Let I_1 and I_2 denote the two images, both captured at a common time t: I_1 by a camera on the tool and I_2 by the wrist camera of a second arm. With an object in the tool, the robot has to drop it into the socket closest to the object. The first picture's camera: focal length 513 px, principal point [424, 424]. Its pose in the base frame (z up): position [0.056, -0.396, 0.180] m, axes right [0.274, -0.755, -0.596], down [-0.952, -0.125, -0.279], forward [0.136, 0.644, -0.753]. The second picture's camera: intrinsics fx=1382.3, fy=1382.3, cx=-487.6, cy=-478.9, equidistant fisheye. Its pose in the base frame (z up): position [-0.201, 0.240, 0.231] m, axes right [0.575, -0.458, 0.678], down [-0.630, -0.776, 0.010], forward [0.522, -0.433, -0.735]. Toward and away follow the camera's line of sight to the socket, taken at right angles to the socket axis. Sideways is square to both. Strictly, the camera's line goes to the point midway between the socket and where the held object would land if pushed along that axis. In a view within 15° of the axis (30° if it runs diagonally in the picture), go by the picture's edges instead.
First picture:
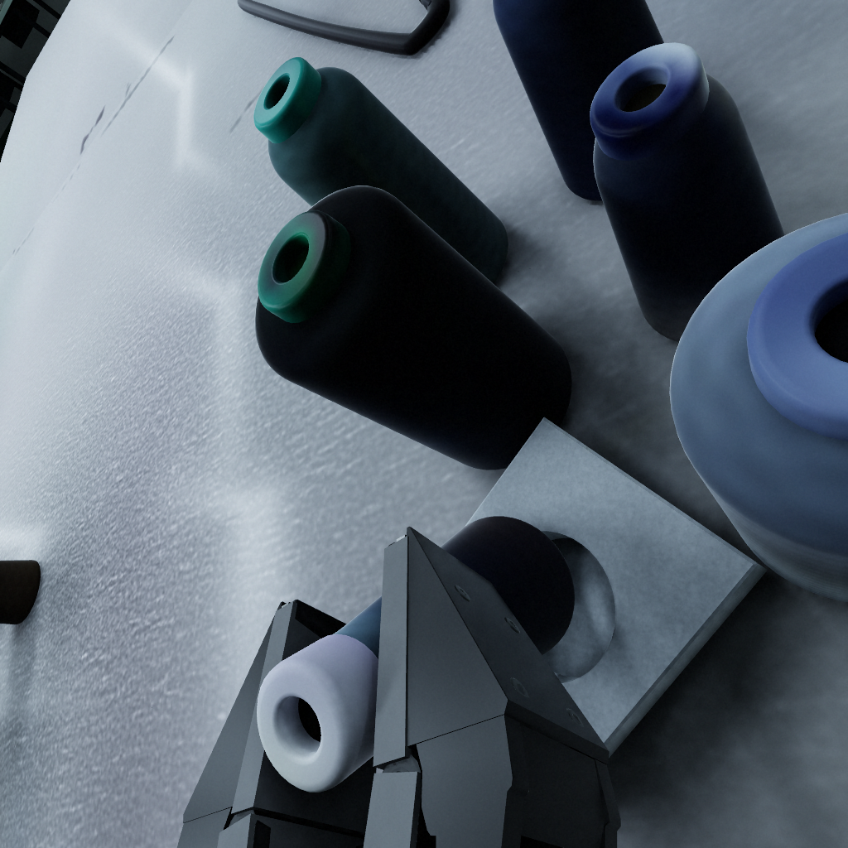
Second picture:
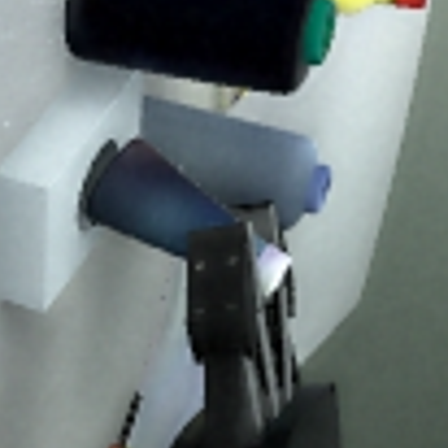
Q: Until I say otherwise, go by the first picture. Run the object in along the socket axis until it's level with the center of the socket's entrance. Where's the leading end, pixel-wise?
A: [516, 585]

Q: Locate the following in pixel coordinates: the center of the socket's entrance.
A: [542, 603]

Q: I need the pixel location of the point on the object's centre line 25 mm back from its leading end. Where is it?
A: [472, 607]

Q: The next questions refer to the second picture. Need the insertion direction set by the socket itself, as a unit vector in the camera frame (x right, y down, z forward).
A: [-0.68, -0.01, 0.73]

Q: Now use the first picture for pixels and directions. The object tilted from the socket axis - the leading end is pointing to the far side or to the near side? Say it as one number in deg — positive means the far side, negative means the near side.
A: 7

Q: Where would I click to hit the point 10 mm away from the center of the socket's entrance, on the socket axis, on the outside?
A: [527, 603]

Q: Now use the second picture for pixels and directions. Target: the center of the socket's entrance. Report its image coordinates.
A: [98, 186]

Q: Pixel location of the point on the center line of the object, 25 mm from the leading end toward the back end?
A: [156, 204]

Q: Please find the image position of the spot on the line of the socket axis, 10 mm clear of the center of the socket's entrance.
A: [118, 191]

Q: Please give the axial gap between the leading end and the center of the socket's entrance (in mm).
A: 7.1

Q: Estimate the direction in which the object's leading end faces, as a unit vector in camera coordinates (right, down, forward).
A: [-0.60, -0.29, 0.74]

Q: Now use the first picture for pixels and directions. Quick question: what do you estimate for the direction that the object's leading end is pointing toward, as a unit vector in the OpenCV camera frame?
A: [0.50, 0.03, 0.87]

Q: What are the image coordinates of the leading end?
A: [506, 584]

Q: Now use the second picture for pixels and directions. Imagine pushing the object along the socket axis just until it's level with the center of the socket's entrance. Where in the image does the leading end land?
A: [97, 172]

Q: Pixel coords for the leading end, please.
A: [111, 176]

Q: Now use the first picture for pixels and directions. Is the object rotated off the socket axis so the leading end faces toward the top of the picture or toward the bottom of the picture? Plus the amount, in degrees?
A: 16° up

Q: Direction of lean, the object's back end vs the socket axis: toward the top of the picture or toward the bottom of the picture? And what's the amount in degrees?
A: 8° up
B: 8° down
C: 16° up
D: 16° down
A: D

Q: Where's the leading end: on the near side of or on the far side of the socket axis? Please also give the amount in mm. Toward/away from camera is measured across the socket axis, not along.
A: 8.6 mm to the far side

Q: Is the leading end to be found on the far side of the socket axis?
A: Yes

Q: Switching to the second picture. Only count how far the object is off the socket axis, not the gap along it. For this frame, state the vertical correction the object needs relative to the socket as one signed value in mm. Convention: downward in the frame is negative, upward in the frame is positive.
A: -5.9 mm
